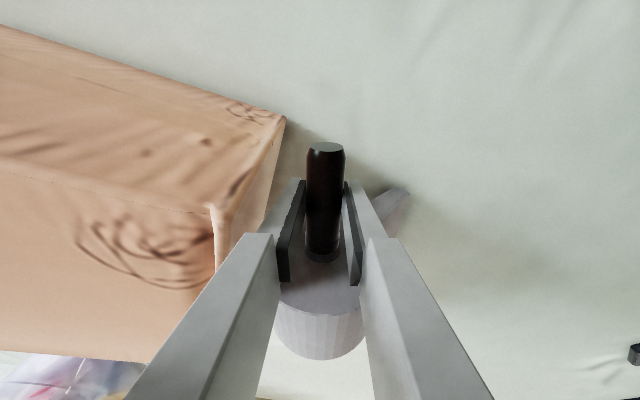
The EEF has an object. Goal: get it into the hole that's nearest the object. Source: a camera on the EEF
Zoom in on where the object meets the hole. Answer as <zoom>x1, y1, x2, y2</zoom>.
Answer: <zoom>170, 60, 410, 300</zoom>
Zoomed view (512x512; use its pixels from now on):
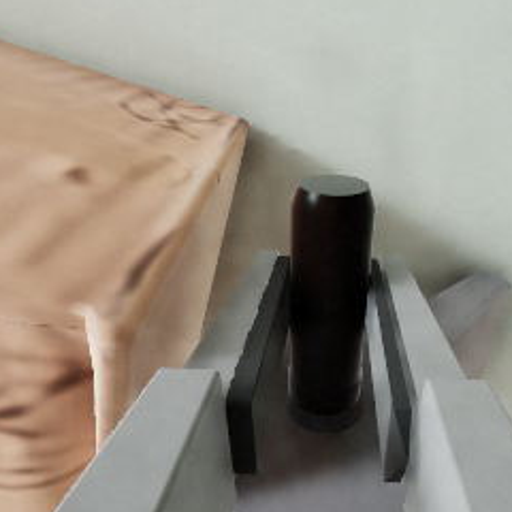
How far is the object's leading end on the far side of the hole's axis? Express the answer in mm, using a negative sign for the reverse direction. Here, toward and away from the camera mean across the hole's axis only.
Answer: -3.2
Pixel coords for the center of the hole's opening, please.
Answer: (325, 400)
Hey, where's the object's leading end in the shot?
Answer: (324, 388)
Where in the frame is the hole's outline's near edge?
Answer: (324, 433)
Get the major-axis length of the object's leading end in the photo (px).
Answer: 71
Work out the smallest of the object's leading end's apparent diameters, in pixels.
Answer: 52
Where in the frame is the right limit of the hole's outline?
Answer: (366, 401)
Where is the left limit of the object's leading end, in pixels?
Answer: (288, 386)
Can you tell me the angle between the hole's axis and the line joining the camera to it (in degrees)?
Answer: 42
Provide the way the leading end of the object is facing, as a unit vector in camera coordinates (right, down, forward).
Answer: [-0.03, 0.84, 0.53]
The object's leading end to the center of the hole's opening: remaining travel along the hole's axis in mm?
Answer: 7.5 mm
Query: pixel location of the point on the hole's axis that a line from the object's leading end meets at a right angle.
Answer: (326, 378)
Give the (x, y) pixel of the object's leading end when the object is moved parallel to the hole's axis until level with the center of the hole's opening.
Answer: (323, 410)
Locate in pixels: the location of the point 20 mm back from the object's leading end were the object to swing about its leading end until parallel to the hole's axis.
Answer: (326, 318)
